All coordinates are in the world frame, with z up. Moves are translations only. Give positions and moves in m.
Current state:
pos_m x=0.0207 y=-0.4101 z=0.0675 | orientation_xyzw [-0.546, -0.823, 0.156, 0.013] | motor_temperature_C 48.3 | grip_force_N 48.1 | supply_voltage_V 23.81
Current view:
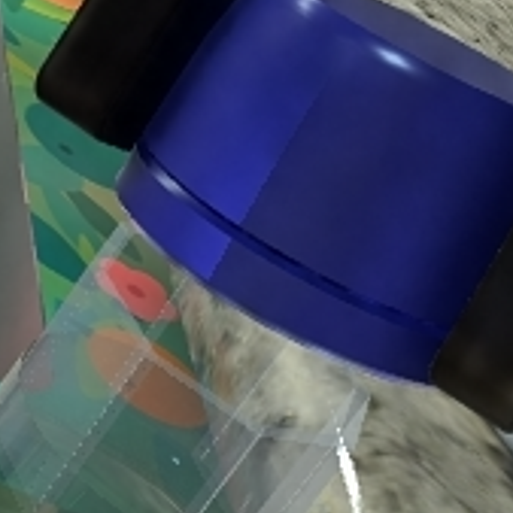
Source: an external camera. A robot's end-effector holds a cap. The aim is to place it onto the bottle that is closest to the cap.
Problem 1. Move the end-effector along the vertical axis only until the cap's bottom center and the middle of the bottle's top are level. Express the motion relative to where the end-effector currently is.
x=0.0000 y=0.0000 z=-0.0053
